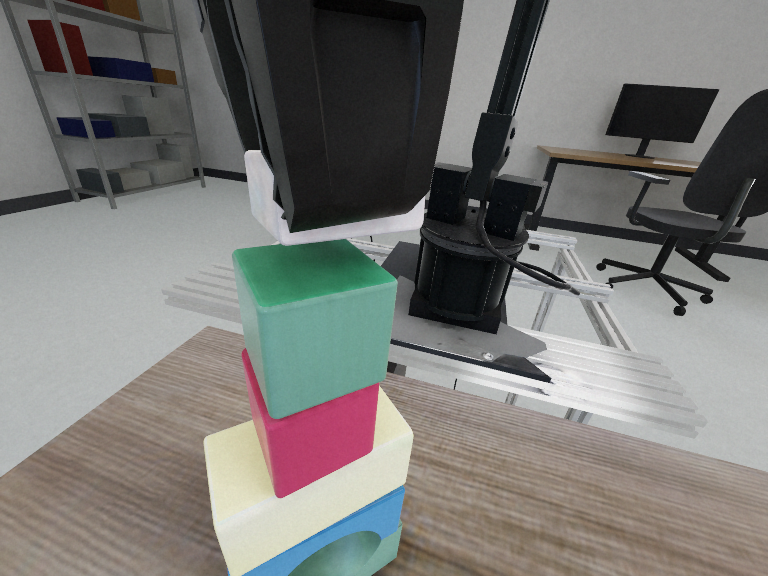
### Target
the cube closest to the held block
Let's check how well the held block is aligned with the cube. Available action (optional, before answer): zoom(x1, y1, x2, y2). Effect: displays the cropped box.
zoom(170, 60, 500, 390)
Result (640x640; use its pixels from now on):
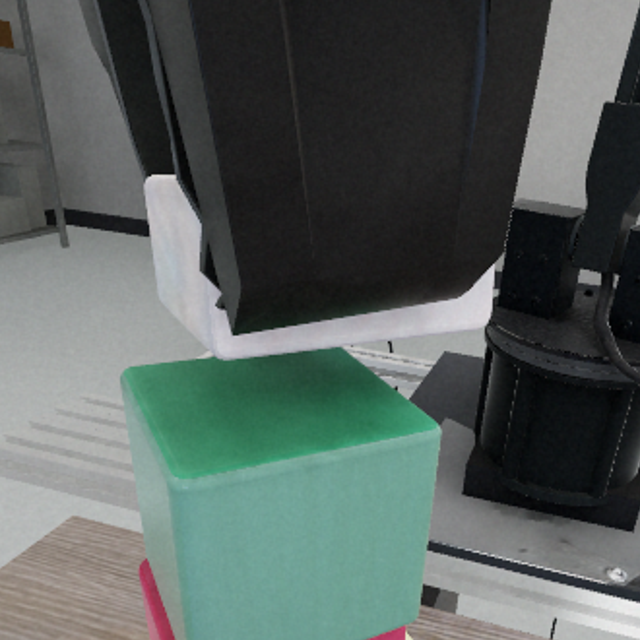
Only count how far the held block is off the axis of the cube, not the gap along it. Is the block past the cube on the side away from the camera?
Yes
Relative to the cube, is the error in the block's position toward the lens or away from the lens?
Away from the lens
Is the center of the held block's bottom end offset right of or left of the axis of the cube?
right
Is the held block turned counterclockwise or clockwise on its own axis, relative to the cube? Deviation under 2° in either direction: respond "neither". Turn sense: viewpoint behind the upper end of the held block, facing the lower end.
neither
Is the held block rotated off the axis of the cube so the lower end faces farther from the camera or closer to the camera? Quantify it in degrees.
6.0° closer
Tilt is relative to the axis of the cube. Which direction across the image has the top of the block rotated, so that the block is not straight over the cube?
Left
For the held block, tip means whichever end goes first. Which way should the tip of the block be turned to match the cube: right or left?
Left
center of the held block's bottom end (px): (315, 317)
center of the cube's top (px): (274, 394)
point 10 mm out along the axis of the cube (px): (271, 310)
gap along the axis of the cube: 0.78 cm
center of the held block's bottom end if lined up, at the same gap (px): (272, 329)
